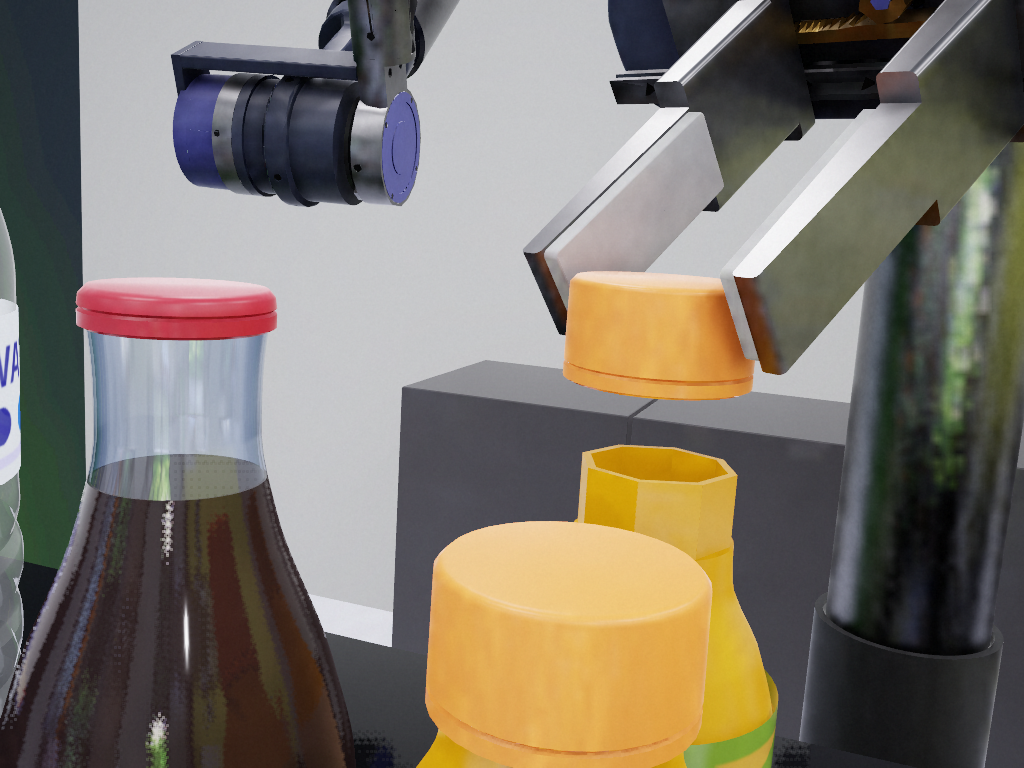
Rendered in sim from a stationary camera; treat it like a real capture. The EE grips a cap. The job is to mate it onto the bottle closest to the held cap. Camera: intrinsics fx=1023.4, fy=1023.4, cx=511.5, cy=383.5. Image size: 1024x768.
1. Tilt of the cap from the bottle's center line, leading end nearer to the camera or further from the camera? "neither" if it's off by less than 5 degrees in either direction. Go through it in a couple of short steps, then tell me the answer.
Leading end at (656, 382)
10 mm back along its center line: (661, 325)
If it were straight, that would be at (661, 324)
The difference has a component of 0.0 px nearer to the camera
At about 0.65 px/mm, that's 0.0 / 0.65 = 0.0 mm
Its tail end leans asin(0.0 / 10) = 0° that way
Answer: neither

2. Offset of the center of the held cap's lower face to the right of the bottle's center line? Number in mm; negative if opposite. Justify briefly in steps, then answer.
Leading end at (656, 382), bottle at (657, 463)
Gap along the axis ≈ 13.6 mm
Pushed straight on, it lands at (649, 458)
Its miss has a component of 8.3 px to the left
Scale that way ≈ 5.83 px/mm
Offset = 8.3 / 5.83 = 1.4 mm
Answer: -1.4

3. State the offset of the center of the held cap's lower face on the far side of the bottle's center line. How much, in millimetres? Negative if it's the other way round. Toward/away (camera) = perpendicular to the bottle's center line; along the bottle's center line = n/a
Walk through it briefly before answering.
Leading end at (656, 382), bottle at (657, 463)
Gap along the axis ≈ 13.6 mm
Pushed straight on, it lands at (649, 458)
Its miss has a component of 3.9 px further from the camera
Scale that way ≈ 1.39 px/mm
Offset = 3.9 / 1.39 = 2.8 mm
Answer: 2.8
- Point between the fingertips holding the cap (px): (646, 306)
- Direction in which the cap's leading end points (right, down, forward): [-0.06, 0.98, 0.18]
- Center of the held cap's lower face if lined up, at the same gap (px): (664, 385)
